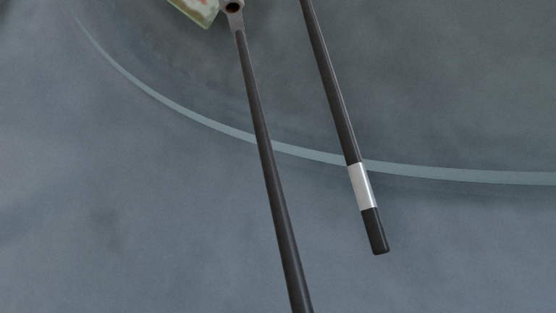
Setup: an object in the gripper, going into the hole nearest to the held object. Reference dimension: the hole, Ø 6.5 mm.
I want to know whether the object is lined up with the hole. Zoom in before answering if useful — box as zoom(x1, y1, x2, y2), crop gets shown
zoom(170, 0, 310, 140)
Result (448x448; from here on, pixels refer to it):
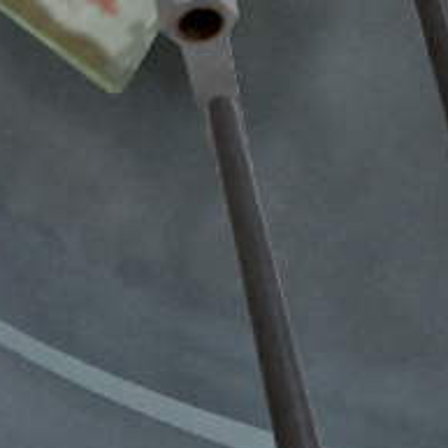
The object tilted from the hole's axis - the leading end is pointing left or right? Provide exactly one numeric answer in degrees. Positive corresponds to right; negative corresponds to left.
0
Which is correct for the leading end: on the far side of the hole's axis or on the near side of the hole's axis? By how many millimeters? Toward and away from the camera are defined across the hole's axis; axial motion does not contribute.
near side, 0.3 mm
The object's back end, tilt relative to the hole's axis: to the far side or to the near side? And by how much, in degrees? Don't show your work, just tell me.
near side, 13 deg
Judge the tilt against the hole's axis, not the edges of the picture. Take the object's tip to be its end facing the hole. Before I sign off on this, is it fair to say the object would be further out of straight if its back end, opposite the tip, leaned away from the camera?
No
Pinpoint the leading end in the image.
x=219, y=103
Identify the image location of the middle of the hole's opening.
x=200, y=24
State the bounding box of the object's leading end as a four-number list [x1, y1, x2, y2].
[204, 91, 234, 115]
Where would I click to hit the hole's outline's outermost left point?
x=179, y=29
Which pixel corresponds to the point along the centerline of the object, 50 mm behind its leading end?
x=280, y=369
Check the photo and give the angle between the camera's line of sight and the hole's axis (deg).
49 deg
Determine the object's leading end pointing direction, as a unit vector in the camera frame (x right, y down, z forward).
[-0.21, -0.84, 0.51]
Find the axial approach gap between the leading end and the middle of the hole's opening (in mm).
14.8 mm
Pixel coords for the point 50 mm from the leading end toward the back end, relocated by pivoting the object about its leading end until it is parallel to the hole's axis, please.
x=291, y=412
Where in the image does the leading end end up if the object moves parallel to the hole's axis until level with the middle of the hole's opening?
x=200, y=23
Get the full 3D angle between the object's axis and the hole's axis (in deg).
13 deg
